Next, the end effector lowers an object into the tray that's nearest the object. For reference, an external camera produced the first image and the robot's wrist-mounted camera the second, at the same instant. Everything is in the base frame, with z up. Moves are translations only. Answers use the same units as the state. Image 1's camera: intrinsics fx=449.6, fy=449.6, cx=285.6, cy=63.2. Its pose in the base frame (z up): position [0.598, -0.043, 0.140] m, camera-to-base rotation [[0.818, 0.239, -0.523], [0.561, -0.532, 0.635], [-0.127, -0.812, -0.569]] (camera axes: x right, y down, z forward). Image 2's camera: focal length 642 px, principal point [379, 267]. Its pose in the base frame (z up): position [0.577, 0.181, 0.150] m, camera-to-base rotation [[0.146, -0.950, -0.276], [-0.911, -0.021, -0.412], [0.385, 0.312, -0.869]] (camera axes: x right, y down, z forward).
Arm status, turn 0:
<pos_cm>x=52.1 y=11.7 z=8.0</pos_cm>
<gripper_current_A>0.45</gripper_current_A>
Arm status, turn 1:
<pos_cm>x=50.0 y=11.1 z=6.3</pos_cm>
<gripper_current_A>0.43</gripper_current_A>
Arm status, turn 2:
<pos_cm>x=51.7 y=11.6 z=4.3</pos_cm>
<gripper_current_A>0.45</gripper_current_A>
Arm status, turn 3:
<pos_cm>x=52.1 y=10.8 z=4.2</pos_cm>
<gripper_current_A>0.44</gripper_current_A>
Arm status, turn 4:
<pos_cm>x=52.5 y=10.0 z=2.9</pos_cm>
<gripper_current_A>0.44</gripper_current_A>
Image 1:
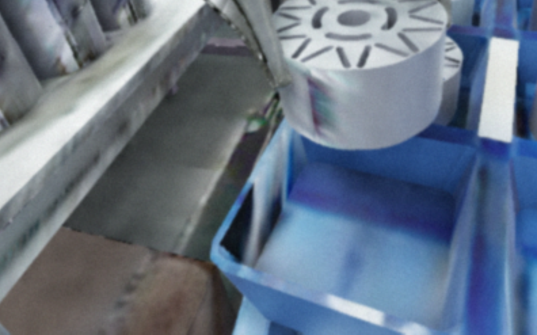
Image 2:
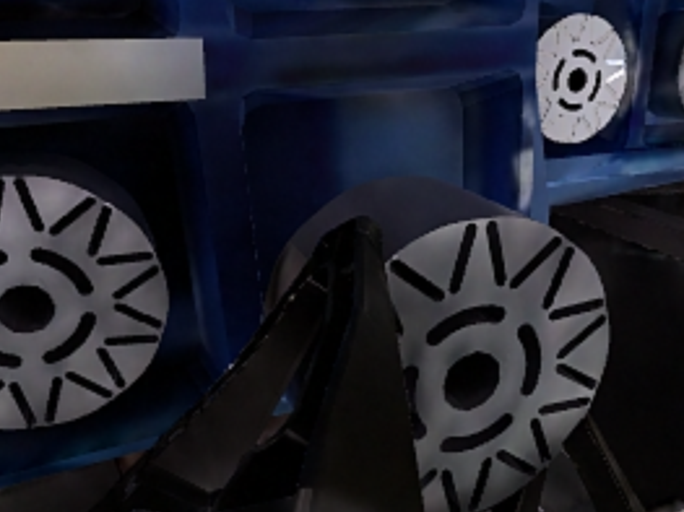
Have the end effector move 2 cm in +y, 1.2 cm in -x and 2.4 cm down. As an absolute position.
x=51.3 y=12.0 z=0.5
